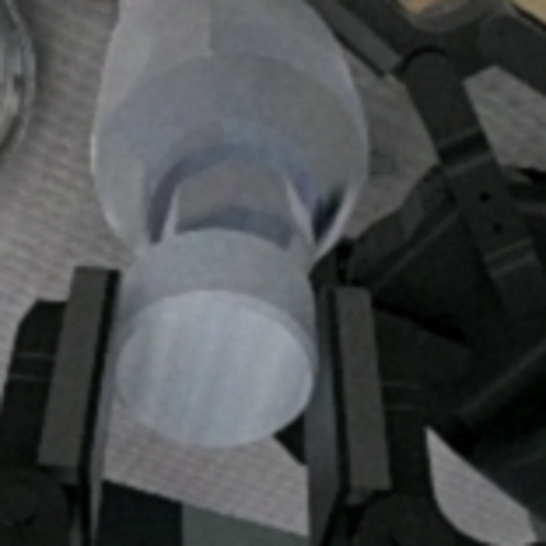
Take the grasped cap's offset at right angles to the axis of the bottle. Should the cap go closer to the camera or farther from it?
Closer
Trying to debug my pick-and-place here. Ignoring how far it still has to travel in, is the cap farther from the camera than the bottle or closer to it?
Farther
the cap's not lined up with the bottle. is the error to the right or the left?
to the left
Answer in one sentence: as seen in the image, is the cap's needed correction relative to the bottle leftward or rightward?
Its needed correction is rightward.
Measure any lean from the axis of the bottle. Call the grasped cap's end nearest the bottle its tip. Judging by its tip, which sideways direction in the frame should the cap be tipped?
Left
